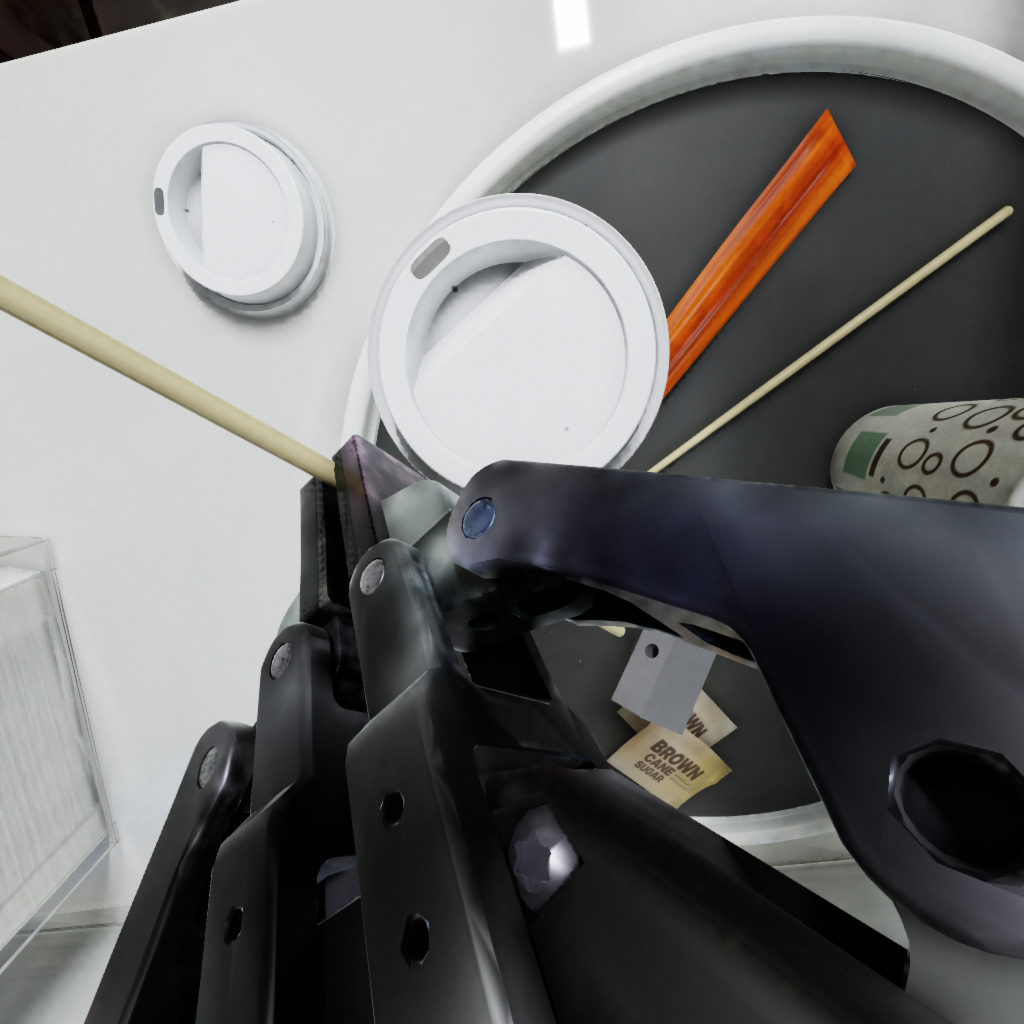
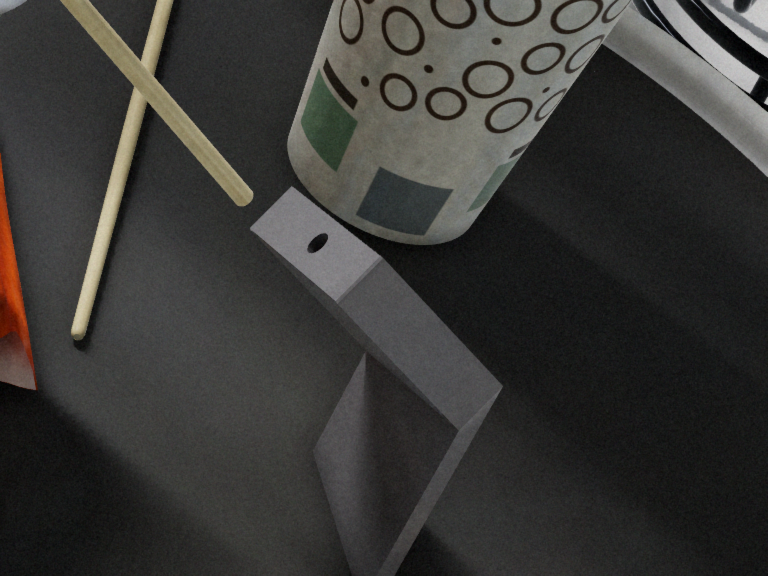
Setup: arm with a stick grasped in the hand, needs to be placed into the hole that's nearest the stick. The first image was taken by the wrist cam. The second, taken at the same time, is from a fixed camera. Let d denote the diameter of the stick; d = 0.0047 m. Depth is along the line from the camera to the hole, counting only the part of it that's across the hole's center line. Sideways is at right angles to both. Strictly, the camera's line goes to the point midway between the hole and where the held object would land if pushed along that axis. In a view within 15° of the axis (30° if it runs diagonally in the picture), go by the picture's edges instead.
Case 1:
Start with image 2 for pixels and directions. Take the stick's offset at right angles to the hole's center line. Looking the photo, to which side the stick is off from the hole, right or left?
Left
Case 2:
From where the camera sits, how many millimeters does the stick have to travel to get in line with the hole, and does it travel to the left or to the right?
5.1 mm, to the right
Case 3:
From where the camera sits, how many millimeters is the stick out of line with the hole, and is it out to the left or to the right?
5.1 mm, to the left
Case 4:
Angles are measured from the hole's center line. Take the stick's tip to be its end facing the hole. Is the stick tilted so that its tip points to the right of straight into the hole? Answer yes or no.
no
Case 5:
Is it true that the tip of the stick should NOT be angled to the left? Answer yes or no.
yes
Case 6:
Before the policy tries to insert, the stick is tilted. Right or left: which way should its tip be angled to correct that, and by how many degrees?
Right, 3 degrees
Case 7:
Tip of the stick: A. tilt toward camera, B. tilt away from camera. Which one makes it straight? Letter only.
A
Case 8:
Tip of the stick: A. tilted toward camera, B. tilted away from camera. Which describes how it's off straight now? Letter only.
B
